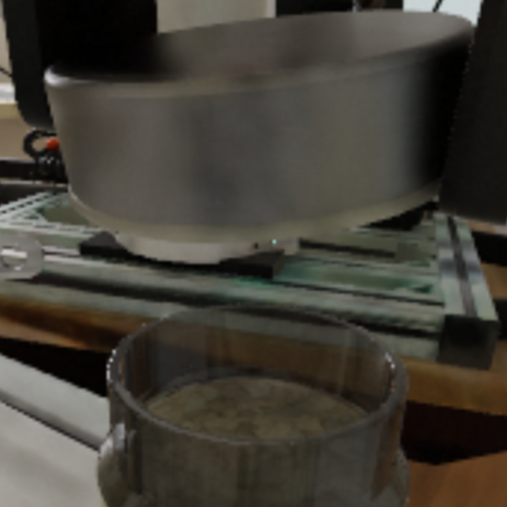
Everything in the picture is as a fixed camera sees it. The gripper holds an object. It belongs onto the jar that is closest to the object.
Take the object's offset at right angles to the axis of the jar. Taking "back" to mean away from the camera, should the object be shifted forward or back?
forward

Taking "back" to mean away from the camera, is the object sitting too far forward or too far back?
too far back

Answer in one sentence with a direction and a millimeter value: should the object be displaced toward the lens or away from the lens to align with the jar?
It should be displaced 2.4 mm toward the lens.

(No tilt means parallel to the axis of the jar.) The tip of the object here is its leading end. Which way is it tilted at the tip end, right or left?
right

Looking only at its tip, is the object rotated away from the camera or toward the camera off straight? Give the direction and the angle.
Away from the camera, 7.5°

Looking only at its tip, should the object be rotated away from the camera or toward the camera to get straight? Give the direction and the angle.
Toward the camera, 7.5°

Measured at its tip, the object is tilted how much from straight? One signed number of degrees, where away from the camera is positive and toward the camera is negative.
+7.5°
